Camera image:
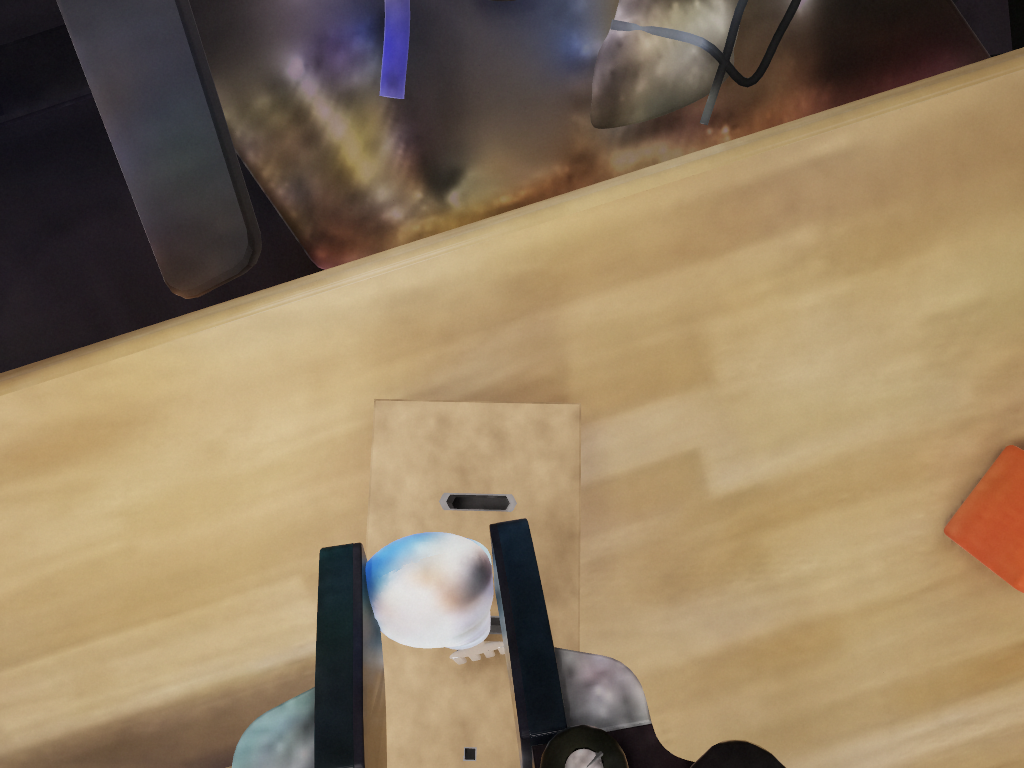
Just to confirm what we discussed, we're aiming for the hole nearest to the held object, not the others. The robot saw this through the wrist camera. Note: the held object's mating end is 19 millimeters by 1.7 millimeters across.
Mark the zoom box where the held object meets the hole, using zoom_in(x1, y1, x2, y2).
zoom_in(360, 588, 540, 768)
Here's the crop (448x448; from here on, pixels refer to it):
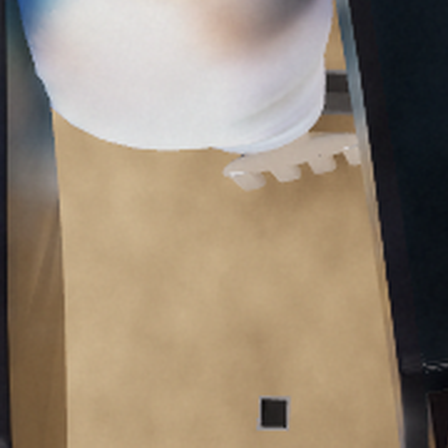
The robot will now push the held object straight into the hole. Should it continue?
No. Swing the held object's tail end 14° toward the bottom of the picture, pivoting on its leading end. Roll it 14° clockwise, as seen from its tail end. Move the held object 3.4 mm to the left and 9.9 mm toward the top of the picture. Then guide it straight in.
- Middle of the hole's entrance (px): (283, 90)
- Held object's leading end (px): (307, 170)
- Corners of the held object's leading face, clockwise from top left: (242, 179), (369, 149), (372, 161), (244, 192)
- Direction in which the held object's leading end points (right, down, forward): [0.04, 0.43, 0.90]
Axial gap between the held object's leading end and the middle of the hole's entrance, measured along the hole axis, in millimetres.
Unclear from nearly end-on: probably 0 to 8 mm. A look from the side would help.
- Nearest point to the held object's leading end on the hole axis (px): (282, 93)
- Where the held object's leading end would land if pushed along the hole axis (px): (308, 167)
